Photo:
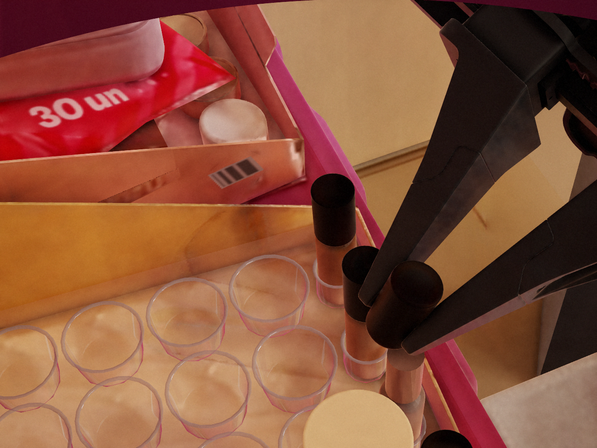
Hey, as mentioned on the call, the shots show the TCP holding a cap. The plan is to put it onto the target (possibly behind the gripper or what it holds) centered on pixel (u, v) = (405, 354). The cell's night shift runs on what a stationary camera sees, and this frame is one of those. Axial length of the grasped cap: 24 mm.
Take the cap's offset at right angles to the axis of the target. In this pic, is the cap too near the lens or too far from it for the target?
Too far

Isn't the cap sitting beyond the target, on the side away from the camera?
Yes

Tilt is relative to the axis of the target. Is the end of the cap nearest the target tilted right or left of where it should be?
left

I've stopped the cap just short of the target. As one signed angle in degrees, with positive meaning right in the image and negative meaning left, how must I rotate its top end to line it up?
-16°

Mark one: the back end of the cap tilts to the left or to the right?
right

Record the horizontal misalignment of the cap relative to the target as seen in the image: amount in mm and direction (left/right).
5.1 mm left

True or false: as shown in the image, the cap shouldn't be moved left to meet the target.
True

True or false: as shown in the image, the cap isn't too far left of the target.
False
